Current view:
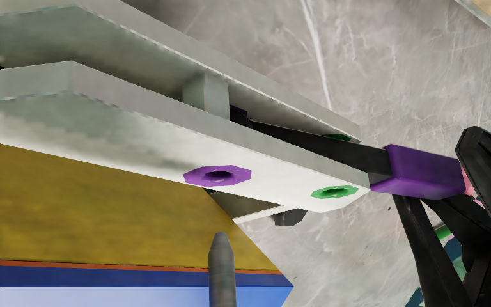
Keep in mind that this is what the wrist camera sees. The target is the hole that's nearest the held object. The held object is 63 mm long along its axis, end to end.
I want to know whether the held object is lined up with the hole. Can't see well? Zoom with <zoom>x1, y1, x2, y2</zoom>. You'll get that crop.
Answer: <zoom>100, 57, 350, 307</zoom>
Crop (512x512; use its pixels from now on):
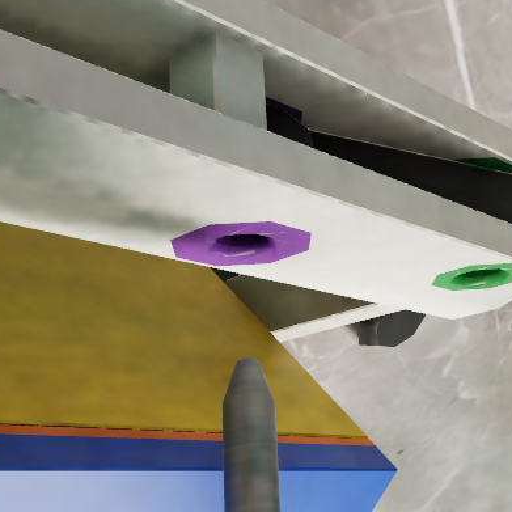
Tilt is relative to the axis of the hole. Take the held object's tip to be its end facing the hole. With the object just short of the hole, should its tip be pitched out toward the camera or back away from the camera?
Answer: Out toward the camera
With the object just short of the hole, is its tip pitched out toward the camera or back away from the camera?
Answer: Back away from the camera
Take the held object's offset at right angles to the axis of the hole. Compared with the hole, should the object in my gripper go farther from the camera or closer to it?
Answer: It should go farther from the camera.
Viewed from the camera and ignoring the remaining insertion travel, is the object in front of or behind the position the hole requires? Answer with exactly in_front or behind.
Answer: in_front
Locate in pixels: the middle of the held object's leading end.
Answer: (247,359)
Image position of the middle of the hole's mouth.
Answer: (241,245)
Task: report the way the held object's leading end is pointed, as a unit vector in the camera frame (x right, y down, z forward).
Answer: [-0.06, -0.91, 0.40]
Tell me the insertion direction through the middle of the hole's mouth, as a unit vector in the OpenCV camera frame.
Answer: [-0.07, -0.93, 0.35]
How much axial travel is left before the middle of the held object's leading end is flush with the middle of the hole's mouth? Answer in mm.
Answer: 14.8 mm
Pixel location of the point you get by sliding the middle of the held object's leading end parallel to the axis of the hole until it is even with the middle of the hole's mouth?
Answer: (241,237)
